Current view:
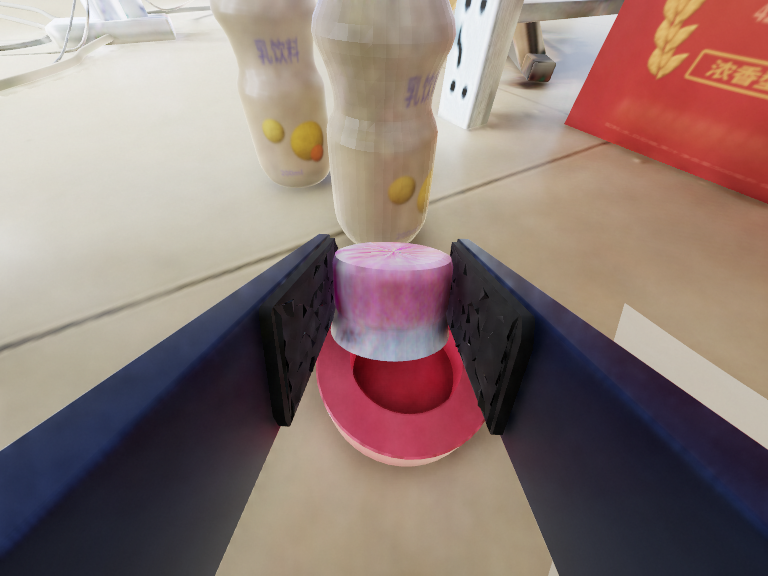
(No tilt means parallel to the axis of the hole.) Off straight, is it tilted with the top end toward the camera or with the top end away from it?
Top away

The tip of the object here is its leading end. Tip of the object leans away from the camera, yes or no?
No

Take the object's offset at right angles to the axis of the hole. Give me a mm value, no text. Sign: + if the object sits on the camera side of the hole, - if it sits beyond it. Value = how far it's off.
-2

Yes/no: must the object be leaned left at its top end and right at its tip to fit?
no

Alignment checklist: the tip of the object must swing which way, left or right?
left

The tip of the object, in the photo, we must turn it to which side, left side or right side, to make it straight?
left

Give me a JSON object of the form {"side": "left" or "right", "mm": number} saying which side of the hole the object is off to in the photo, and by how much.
{"side": "left", "mm": 7}
